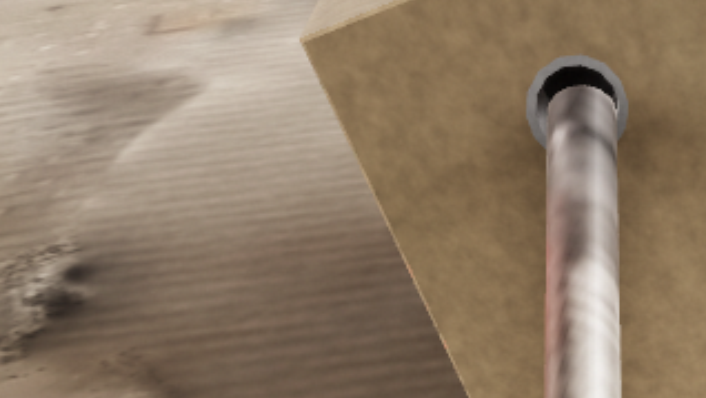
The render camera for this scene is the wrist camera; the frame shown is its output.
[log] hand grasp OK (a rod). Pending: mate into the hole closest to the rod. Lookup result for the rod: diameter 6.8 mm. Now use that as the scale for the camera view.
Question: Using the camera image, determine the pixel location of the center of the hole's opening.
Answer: [577, 109]
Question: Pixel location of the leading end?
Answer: [581, 113]
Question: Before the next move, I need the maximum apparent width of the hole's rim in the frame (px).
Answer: 89 px
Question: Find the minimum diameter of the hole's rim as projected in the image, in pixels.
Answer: 82 px
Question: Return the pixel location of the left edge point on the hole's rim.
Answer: [535, 106]
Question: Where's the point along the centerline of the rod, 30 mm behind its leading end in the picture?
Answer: [582, 369]
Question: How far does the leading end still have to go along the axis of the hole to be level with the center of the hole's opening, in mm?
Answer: 2 mm
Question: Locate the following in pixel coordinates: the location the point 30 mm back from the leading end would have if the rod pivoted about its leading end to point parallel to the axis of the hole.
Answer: [575, 245]
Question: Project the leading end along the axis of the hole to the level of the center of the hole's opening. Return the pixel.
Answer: [582, 105]
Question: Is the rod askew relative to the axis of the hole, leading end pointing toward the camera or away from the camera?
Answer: Toward
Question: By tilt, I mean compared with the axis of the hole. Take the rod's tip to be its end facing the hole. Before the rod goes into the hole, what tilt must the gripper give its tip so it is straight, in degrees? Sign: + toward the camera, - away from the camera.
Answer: -25°
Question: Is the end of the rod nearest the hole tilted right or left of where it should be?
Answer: left
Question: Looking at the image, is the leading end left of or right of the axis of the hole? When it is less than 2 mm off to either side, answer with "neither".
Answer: neither
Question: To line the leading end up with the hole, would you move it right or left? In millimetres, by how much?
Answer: 0 mm
